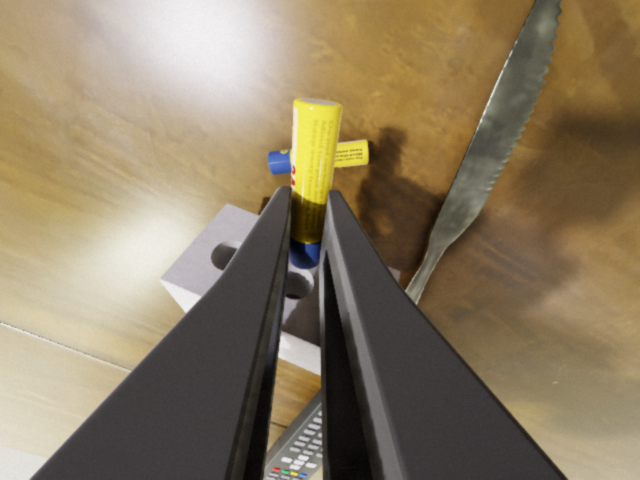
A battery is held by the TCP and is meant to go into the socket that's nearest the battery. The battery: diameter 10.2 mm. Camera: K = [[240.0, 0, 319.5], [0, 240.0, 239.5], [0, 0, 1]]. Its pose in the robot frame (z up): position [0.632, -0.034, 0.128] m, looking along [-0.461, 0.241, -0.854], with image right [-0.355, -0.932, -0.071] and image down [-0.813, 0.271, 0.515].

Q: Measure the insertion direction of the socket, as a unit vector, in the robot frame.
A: [-0.78, 0.50, -0.37]
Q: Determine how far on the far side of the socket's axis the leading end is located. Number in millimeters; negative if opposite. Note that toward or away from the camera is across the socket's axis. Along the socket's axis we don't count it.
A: 0
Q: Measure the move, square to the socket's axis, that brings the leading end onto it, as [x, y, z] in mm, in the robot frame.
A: [0.7, 1.5, 0.5]
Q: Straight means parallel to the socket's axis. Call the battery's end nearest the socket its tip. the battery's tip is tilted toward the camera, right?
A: yes
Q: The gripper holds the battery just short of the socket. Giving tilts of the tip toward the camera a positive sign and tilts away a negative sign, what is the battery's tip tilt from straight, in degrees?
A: +17°
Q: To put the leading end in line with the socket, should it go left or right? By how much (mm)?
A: Left, 2 mm
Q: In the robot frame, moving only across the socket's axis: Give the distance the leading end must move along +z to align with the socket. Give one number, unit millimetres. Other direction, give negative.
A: 0
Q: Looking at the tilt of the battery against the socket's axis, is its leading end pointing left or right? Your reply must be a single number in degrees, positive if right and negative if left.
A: 5
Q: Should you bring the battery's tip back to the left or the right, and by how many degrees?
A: The left, 5°
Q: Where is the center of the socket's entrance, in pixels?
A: (295, 281)
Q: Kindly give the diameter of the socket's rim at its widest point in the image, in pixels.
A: 37 px
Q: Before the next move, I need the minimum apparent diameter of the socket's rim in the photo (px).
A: 34 px
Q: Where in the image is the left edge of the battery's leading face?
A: (288, 259)
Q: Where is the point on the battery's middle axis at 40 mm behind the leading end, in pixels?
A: (316, 123)
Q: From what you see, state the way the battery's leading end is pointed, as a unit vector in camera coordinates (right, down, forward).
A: [-0.10, 0.80, 0.59]
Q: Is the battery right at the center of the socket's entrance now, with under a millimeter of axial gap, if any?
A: No
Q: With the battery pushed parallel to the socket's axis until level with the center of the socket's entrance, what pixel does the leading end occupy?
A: (300, 281)
